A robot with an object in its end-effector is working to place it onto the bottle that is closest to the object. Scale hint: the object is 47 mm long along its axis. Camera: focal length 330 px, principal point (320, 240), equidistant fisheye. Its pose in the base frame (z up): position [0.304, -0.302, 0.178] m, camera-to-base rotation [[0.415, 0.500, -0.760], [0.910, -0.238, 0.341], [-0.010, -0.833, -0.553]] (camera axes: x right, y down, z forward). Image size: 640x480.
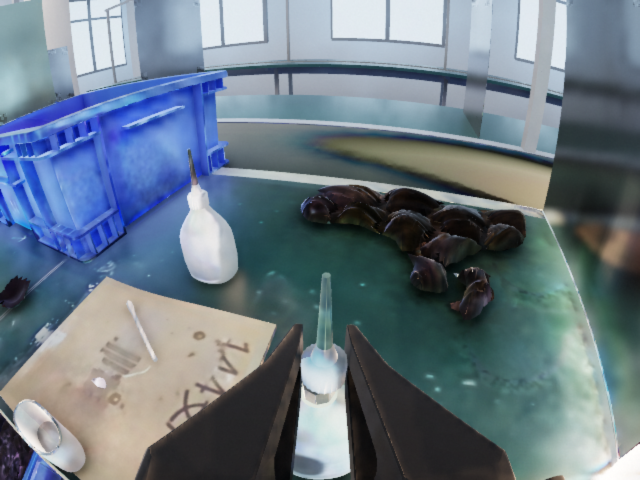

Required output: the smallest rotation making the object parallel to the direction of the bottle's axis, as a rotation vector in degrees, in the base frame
[1, 0, 0]

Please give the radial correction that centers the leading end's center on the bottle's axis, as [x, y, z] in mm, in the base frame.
[-0.4, -1.9, 0.0]

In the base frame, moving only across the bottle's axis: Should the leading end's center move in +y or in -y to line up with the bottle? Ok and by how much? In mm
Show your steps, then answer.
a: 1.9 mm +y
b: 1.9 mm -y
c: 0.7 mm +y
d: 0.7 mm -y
Move right ≈ -1.9 mm, along [0.41, 0.91, 0.00]
Move away from the camera ≈ -0.3 mm, along [-0.91, 0.41, 0.00]
y: -1.9 × 0.91 + -0.3 × 0.41 = -1.9 mm
So: b

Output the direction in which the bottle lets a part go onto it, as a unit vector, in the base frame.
[0.00, 0.00, -1.00]

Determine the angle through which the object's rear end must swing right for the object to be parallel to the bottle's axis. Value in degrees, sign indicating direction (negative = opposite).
-1

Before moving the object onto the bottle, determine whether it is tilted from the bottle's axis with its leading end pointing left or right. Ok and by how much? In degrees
1° left

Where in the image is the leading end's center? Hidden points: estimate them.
(323, 375)

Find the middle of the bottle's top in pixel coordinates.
(318, 380)

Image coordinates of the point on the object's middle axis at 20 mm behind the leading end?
(324, 340)

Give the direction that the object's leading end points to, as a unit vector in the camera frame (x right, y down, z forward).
[-0.01, 0.83, 0.55]

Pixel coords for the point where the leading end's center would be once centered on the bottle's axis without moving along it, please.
(318, 376)

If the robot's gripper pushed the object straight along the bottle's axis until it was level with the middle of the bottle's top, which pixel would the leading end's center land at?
(323, 379)

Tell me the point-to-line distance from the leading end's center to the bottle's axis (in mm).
1.9
